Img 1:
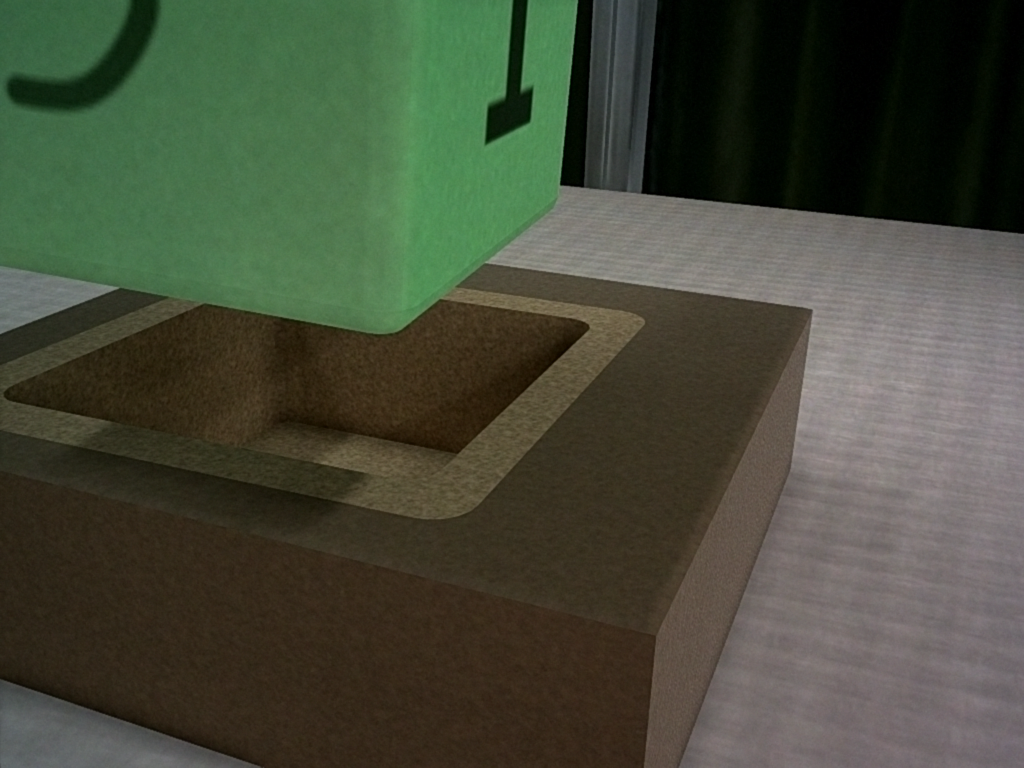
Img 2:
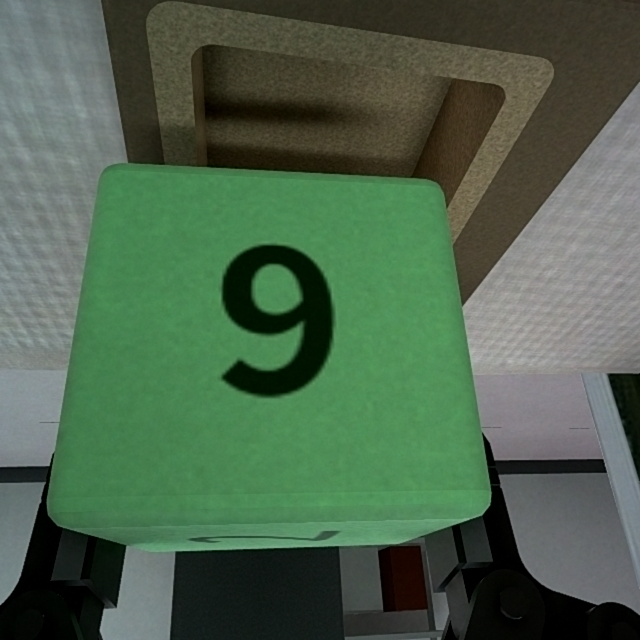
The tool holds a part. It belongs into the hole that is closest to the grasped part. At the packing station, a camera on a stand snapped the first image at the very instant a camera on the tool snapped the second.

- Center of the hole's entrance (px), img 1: (325, 355)
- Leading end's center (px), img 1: (275, 231)
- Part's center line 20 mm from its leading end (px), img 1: (274, 99)
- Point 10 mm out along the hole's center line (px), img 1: (323, 301)
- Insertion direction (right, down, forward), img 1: [-0.03, 0.93, 0.38]
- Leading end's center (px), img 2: (276, 252)
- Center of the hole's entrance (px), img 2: (332, 176)
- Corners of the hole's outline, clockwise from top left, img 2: (191, 42), (520, 81), (419, 258), (196, 245)
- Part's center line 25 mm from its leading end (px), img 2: (276, 339)
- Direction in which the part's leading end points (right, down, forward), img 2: [-0.04, -0.91, 0.42]
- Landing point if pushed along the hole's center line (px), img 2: (274, 176)
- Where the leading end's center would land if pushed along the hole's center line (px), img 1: (284, 389)

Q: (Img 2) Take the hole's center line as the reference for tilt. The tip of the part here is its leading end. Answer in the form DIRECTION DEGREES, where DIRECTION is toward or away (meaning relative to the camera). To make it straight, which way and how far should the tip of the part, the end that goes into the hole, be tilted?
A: away 3.1

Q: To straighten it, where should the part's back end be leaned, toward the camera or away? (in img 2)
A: It should be leaned toward the camera.

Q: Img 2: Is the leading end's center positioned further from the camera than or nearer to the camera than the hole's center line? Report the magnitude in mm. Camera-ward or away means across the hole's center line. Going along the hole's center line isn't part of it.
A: 0.9 mm nearer

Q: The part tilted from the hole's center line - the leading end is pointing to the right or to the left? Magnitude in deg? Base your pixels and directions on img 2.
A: 0.8° right

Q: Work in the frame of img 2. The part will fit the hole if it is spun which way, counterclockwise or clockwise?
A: clockwise

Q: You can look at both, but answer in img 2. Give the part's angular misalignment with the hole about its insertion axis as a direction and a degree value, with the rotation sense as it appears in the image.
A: anticlockwise 4.3 deg

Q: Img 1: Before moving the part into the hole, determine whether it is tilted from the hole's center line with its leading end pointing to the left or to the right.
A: Left

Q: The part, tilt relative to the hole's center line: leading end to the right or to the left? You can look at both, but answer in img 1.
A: Left
